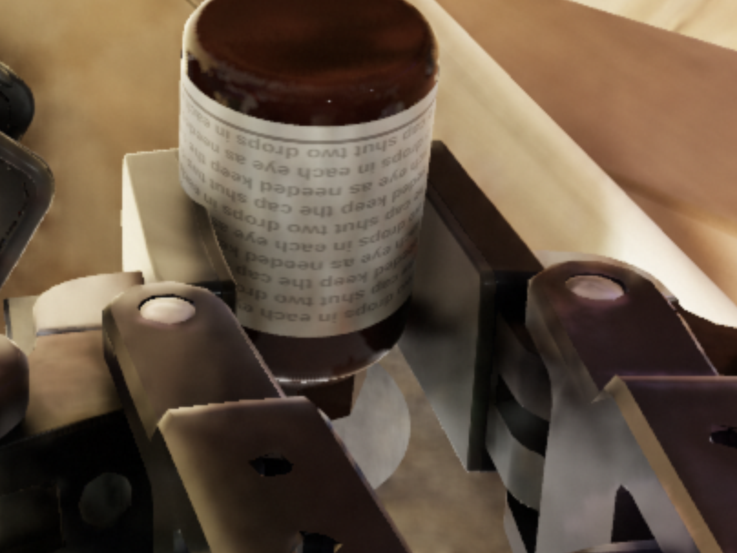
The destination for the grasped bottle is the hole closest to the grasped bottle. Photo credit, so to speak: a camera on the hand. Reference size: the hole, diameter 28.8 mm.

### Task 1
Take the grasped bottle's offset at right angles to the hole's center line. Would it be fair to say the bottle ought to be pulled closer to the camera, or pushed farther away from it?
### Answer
pulled
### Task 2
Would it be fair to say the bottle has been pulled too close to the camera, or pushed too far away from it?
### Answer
pushed
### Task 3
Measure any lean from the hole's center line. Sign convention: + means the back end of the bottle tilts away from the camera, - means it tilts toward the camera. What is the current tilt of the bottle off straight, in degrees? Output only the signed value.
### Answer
+3
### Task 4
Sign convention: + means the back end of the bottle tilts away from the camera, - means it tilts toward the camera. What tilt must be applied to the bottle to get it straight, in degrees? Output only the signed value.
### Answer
-3
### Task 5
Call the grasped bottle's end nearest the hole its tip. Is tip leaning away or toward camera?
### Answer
toward
